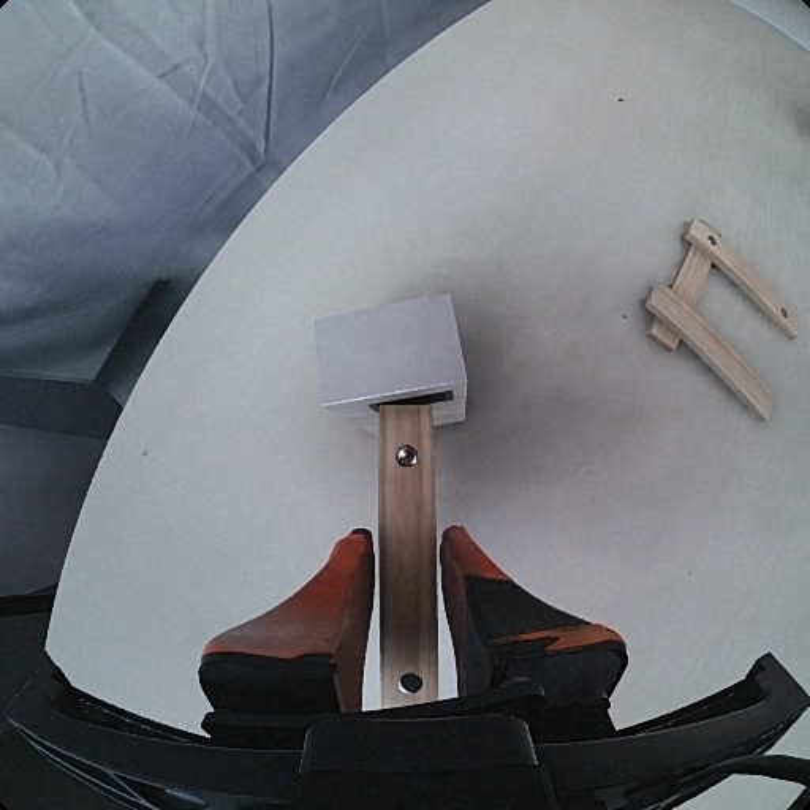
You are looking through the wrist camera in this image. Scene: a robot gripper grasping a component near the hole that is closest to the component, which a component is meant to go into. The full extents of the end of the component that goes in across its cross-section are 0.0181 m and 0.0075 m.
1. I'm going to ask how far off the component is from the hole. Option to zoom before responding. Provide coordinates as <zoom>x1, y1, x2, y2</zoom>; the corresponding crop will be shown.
<zoom>260, 360, 500, 600</zoom>
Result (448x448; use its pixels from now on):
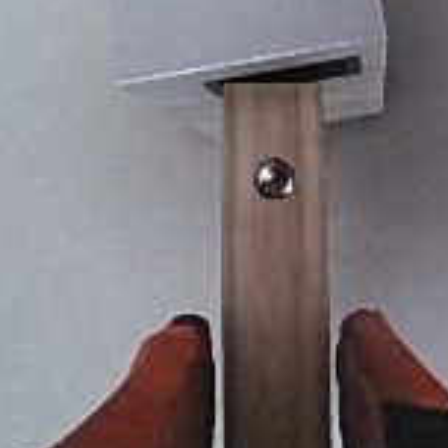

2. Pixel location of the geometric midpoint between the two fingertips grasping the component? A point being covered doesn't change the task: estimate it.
(276, 359)

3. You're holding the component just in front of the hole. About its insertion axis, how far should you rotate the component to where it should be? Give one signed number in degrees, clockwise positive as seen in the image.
-11.1°

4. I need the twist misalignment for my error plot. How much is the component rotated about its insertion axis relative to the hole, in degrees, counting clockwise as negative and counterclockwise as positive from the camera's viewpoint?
-11.1°

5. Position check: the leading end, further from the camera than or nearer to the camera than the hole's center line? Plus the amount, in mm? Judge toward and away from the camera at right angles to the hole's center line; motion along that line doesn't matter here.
Can't tell exactly from this view: somewhere between 7.0 mm nearer and 5.0 mm further. I'd look again from closer, or from another side.

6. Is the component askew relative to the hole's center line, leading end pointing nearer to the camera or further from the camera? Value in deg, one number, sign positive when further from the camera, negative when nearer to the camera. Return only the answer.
9.3

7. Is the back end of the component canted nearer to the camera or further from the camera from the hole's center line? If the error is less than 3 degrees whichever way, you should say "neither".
Nearer

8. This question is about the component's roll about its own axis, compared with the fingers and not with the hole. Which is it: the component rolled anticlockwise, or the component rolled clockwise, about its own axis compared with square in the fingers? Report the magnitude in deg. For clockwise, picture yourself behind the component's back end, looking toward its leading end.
2.2 degrees clockwise

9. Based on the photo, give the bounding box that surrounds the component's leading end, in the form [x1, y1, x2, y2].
[223, 81, 321, 96]

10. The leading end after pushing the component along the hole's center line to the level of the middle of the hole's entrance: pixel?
(270, 79)

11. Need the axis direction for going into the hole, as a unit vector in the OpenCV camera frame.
[-0.14, -0.97, 0.21]

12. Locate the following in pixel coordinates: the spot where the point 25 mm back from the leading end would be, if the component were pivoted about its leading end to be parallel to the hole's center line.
(291, 222)

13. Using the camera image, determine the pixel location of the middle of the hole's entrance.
(284, 77)

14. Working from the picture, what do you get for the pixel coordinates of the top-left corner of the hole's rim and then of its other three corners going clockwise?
(215, 81), (346, 58), (349, 73), (229, 94)

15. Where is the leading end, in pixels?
(271, 89)

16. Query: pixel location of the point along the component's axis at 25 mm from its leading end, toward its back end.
(273, 222)

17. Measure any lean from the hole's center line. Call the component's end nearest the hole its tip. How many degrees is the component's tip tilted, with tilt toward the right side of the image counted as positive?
6.9°

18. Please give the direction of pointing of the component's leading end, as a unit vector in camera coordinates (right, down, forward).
[-0.01, -0.93, 0.36]

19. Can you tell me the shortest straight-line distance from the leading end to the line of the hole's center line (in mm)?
2.7
